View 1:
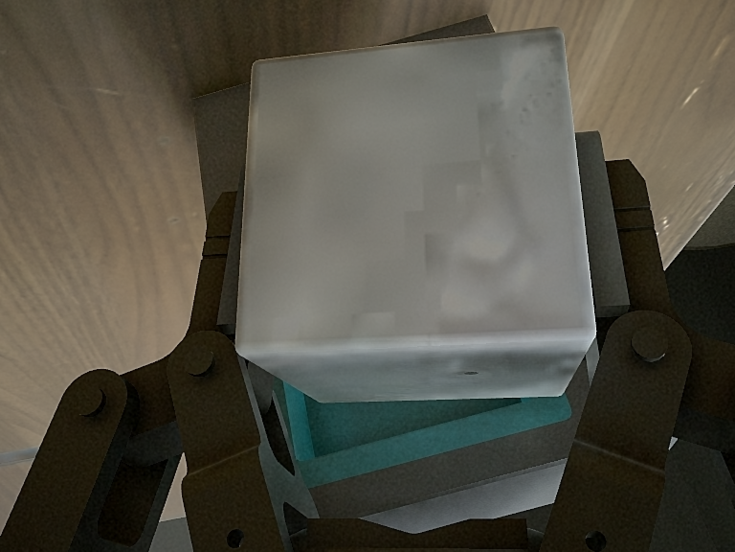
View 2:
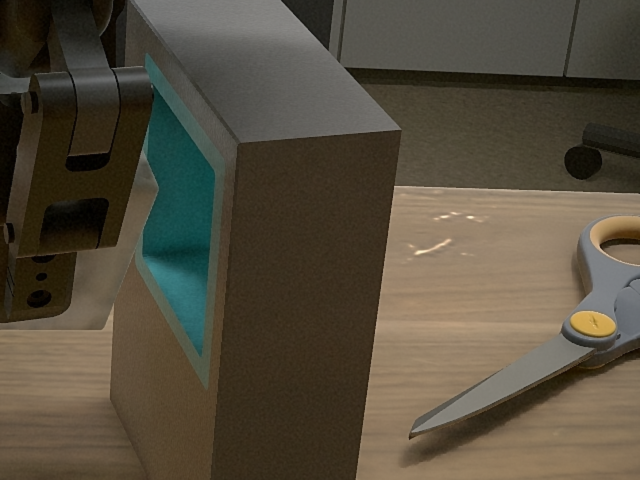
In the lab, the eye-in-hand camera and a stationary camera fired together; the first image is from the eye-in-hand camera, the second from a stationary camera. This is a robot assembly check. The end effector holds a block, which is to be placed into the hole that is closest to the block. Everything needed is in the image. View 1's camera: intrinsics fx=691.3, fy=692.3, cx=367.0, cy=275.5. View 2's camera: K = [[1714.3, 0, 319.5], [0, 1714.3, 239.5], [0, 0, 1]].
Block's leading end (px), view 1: [433, 284]
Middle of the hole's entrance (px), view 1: [387, 323]
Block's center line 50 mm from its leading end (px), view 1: [406, 192]
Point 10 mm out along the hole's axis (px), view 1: [382, 306]
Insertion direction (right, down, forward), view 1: [0.16, 0.49, 0.86]
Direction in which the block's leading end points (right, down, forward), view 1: [0.18, 0.31, 0.93]
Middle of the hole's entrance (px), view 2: [175, 217]
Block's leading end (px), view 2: [106, 196]
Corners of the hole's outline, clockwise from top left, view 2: [151, 81], [215, 172], [201, 359], [141, 256]
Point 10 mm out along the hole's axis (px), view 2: [141, 221]
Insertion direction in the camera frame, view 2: [0.93, -0.10, 0.36]
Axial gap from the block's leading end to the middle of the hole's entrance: 16 mm
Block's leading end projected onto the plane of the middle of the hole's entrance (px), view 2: [162, 191]
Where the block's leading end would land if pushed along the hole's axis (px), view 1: [438, 315]

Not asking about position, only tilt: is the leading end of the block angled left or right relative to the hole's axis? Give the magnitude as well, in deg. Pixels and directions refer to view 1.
Right, 3°

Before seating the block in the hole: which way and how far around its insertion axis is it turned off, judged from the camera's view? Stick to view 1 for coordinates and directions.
clockwise 14°

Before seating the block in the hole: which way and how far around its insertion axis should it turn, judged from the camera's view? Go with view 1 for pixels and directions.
counterclockwise 14°

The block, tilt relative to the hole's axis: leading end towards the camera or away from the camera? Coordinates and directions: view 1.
Away

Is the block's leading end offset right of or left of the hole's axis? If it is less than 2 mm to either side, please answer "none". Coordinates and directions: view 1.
Right

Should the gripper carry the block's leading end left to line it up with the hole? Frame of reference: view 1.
Yes

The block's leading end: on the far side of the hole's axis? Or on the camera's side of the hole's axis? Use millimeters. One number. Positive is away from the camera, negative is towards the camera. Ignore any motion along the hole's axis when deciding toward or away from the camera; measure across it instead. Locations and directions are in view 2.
10

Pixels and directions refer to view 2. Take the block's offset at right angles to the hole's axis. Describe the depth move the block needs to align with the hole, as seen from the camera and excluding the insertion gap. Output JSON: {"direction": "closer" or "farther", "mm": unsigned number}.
{"direction": "closer", "mm": 10}

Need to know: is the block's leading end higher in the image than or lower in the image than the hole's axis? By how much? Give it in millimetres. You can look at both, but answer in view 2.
Higher, 8 mm

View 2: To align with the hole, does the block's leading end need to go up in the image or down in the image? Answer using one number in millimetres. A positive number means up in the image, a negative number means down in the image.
-8
